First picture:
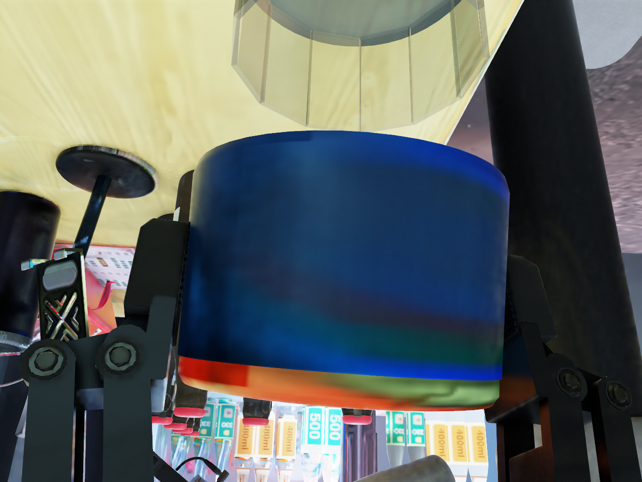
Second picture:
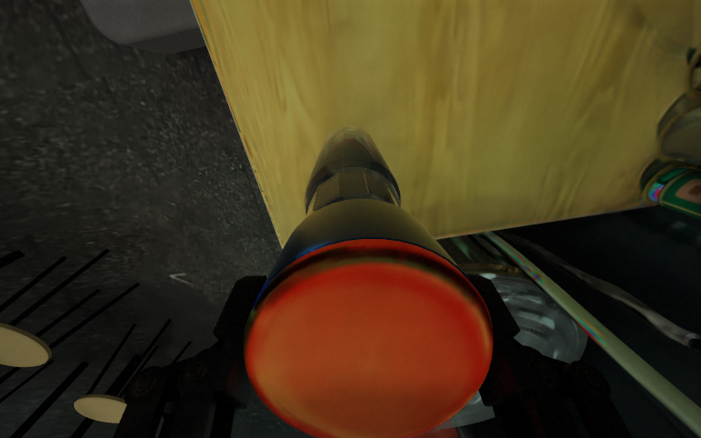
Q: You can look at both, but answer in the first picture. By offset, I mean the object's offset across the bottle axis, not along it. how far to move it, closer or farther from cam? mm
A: closer, 4.3 mm
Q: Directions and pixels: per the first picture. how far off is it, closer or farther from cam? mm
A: farther, 4.3 mm
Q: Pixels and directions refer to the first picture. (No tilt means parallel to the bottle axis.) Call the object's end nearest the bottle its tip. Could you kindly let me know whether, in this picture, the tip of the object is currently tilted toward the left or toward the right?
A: The tip is tilted toward the right.
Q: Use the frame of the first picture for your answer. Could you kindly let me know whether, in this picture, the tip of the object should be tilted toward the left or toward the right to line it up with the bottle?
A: The tip should be tilted toward the left.
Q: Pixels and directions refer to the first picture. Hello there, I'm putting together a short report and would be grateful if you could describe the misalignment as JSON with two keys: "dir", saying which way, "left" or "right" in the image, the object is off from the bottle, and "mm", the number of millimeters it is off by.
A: {"dir": "left", "mm": 1.7}
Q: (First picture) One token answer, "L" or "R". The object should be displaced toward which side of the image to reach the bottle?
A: R
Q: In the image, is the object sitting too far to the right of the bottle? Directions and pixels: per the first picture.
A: No
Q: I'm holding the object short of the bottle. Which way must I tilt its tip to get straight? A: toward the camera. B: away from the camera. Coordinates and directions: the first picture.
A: B
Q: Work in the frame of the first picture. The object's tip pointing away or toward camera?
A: toward
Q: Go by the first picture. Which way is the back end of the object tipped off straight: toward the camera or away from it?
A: The back end is tipped away from the camera.
